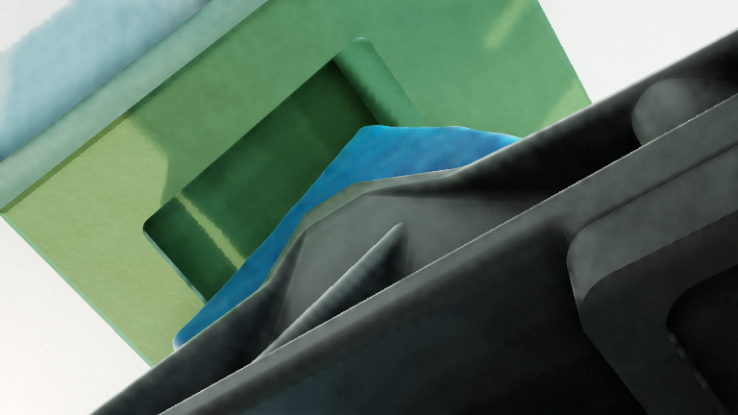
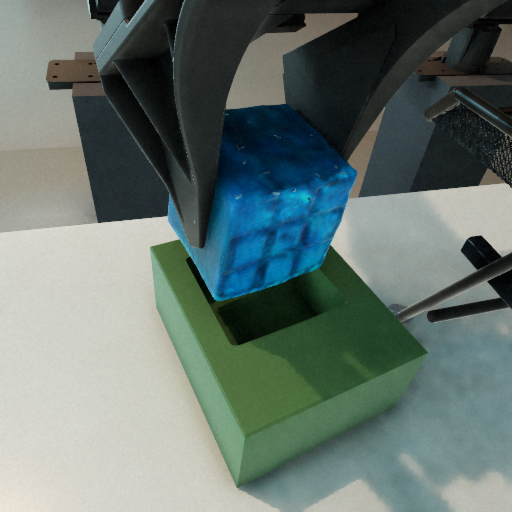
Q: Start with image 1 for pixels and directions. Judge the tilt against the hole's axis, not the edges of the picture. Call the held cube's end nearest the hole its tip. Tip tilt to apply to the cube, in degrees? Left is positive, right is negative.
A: -3.6°
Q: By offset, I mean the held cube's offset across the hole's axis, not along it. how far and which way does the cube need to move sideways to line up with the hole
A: 4 mm right
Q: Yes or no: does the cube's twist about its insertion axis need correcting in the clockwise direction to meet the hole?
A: Yes
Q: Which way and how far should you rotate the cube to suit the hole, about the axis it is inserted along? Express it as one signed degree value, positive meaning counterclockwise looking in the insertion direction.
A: -3.2°
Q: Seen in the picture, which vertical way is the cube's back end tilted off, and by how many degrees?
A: Up, 6.2°
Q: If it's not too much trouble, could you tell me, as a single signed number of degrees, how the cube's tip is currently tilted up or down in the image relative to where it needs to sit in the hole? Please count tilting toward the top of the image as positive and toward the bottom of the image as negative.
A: -6.2°
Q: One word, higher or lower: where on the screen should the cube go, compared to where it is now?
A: higher
